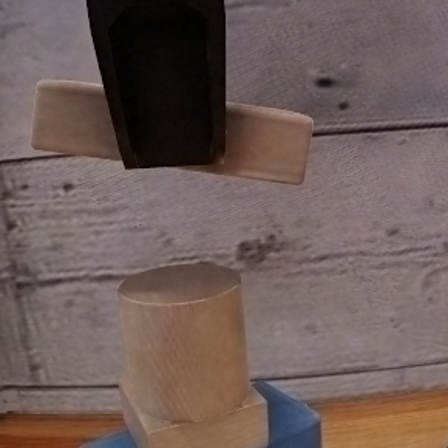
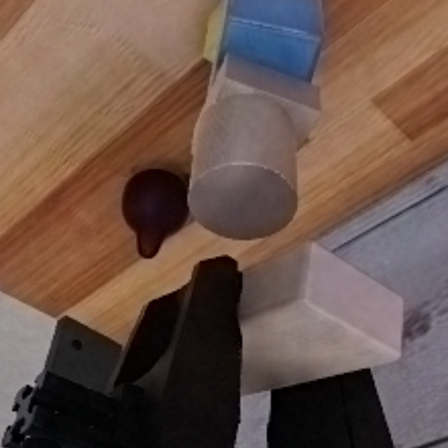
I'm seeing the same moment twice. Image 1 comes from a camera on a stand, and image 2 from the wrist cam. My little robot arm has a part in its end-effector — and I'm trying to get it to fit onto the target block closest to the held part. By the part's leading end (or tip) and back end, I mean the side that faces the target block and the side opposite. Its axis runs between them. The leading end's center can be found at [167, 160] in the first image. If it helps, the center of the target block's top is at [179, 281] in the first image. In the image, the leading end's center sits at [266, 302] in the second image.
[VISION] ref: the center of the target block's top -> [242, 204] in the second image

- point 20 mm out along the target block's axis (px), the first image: [170, 197]
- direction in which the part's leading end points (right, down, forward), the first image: [-0.14, 0.98, 0.15]
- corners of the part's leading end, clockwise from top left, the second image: [149, 308], [311, 234], [407, 294], [233, 349]
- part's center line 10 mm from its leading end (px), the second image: [259, 340]
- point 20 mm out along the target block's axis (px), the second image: [239, 262]
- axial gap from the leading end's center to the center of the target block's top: 27.5 mm
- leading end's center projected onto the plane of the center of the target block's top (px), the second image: [267, 220]
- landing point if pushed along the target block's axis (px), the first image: [179, 269]
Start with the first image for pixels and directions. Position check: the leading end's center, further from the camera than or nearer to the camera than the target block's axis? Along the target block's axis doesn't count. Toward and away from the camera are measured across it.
further
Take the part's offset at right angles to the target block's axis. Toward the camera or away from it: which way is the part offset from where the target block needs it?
Away
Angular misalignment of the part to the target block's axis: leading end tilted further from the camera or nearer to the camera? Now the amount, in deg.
0°
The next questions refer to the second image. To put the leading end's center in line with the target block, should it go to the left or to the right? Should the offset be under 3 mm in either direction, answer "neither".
left
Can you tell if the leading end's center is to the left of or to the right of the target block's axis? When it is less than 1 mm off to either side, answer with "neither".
right
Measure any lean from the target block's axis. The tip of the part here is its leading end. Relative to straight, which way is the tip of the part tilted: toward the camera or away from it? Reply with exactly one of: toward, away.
toward
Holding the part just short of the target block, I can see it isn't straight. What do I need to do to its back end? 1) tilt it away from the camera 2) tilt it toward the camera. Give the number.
2
